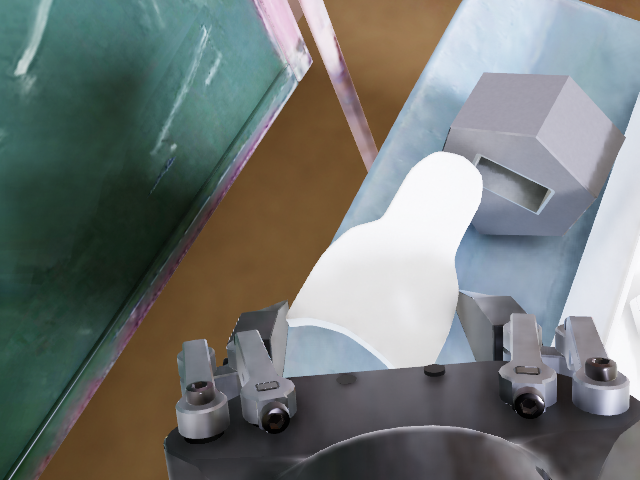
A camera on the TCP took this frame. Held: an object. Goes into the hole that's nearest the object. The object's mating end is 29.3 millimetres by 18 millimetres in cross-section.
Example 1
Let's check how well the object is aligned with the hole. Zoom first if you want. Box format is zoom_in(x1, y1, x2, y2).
zoom_in(270, 10, 640, 380)
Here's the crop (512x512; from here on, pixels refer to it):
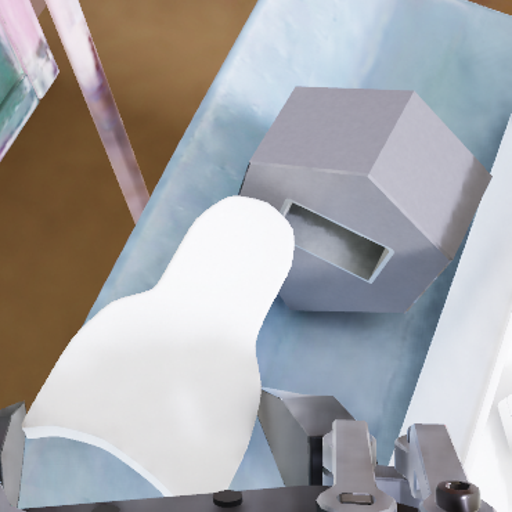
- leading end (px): (262, 214)
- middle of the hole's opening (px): (329, 241)
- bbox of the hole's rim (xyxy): [274, 200, 390, 281]
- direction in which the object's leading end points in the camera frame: [0.52, -0.83, 0.22]
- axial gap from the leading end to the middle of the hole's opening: 2.8 mm
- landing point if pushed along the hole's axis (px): (266, 207)
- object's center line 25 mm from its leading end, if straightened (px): (222, 281)
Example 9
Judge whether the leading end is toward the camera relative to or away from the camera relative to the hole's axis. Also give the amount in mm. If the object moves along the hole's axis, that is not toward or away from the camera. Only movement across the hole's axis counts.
toward, 0.8 mm
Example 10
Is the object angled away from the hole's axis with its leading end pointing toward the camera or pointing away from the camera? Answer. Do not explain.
toward
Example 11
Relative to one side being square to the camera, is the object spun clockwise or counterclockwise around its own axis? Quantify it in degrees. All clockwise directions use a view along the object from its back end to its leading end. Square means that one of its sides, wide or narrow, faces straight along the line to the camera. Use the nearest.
counterclockwise, 4.0°
